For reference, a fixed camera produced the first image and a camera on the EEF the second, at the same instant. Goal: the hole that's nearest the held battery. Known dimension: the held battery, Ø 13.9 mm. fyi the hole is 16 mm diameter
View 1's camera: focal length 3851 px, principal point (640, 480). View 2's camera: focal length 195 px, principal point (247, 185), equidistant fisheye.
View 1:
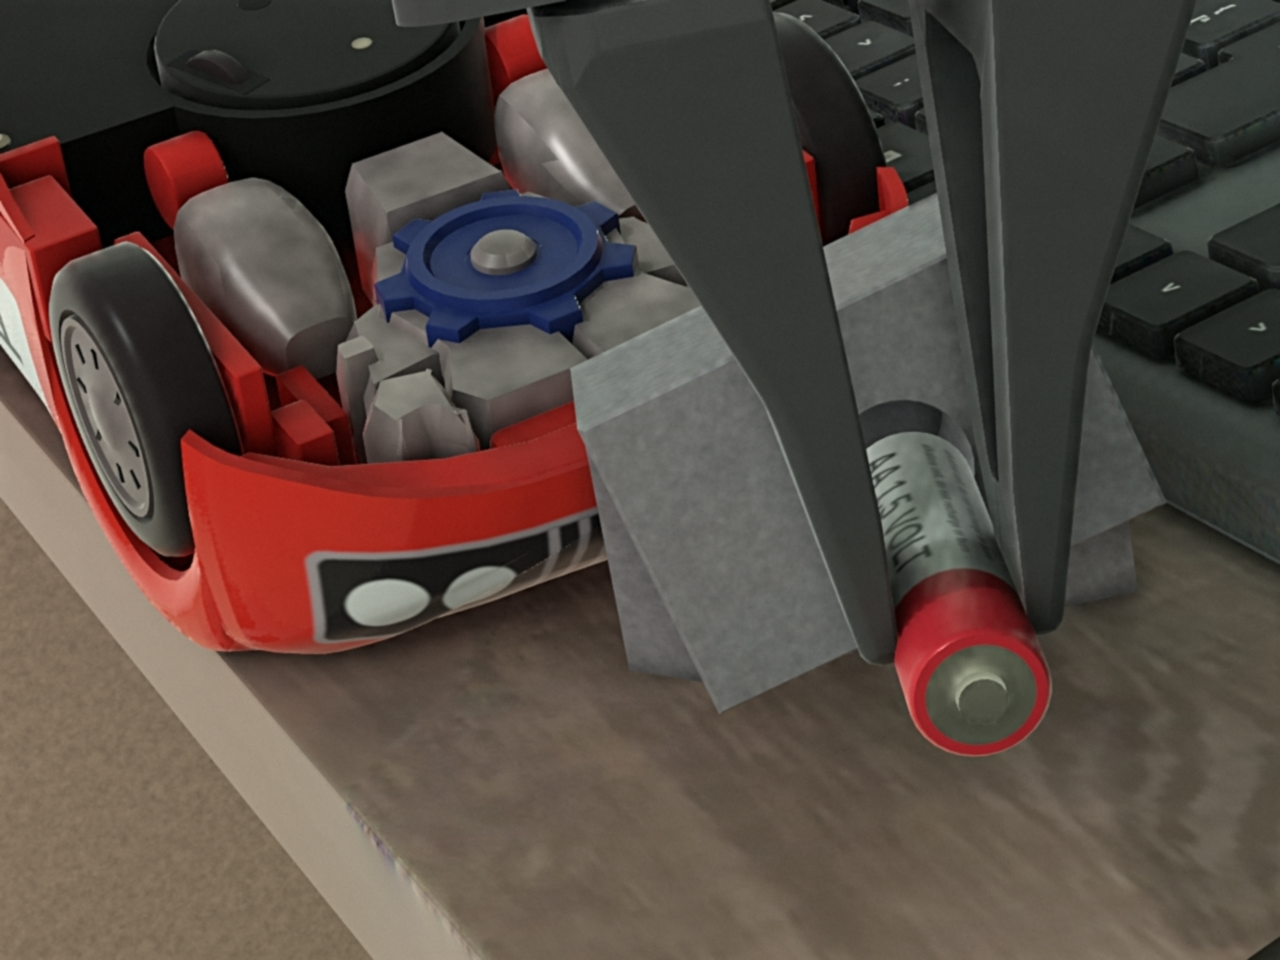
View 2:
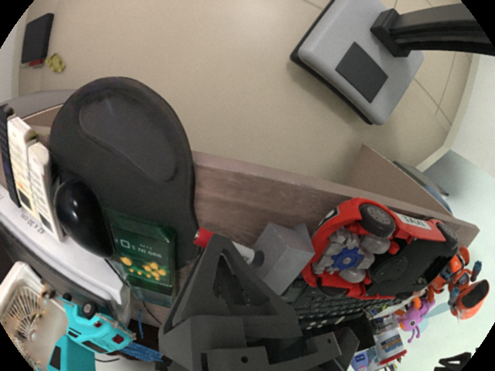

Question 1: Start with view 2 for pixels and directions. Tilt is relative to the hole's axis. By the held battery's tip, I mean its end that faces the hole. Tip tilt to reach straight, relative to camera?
7° away from the camera.
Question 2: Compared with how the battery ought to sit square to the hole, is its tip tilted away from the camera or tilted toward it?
Toward it
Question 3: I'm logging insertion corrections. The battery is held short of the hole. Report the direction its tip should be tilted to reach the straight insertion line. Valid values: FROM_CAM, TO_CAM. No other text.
FROM_CAM
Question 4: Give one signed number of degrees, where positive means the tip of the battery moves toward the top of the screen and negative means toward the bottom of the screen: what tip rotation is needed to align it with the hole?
8
